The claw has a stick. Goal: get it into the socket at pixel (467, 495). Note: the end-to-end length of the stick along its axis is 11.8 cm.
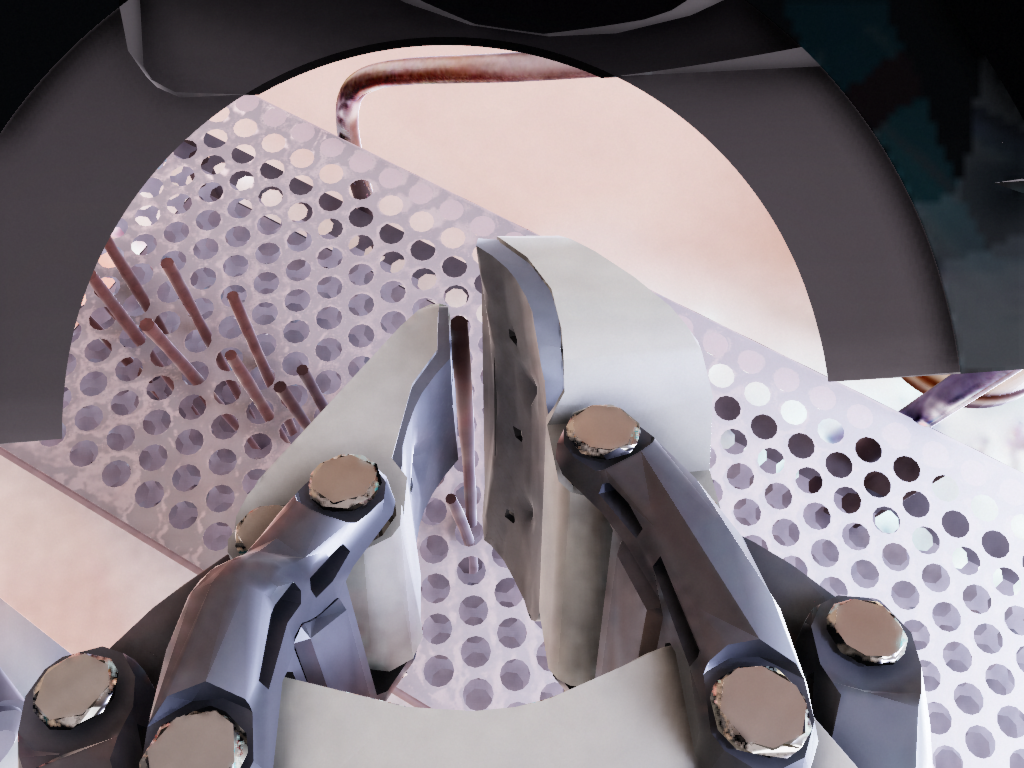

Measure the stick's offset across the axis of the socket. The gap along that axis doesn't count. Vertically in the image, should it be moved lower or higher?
Higher
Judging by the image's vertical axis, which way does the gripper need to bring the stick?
Up
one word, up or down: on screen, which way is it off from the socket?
down
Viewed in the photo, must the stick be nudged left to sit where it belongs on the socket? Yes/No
Yes
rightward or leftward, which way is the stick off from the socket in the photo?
rightward
